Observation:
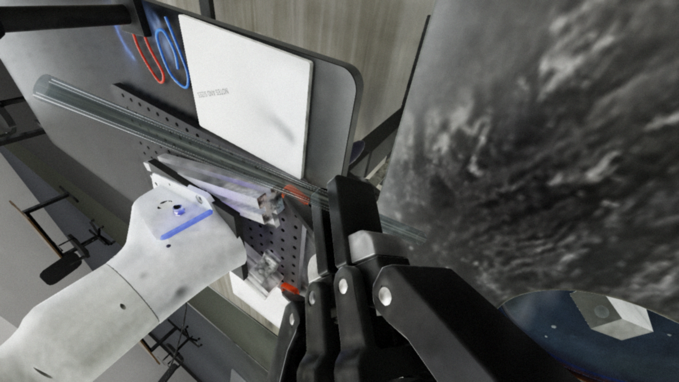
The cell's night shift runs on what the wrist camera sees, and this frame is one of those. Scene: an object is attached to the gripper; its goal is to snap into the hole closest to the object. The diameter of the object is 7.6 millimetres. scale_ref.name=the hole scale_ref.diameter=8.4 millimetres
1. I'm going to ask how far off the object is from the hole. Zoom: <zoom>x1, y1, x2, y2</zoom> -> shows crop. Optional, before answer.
<zoom>340, 62, 660, 382</zoom>
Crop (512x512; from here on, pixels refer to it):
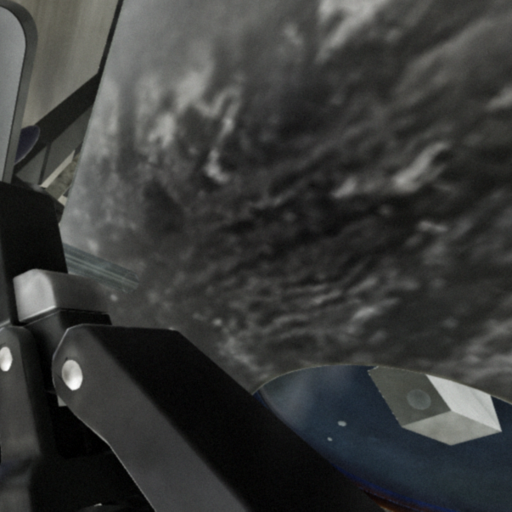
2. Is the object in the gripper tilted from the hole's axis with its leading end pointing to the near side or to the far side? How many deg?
7.1 degrees to the far side
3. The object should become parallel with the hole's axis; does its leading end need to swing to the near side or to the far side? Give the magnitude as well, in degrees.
7.1 degrees to the near side
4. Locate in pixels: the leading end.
(130, 283)
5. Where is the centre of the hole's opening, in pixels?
(418, 399)
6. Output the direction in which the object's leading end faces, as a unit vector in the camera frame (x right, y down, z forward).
[0.82, 0.35, 0.44]
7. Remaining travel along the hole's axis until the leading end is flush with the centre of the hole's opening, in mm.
166.0 mm
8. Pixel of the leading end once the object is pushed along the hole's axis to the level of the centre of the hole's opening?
(417, 400)
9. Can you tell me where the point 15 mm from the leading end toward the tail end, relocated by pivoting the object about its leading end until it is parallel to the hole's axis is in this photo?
(93, 267)
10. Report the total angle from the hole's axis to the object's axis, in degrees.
7.1
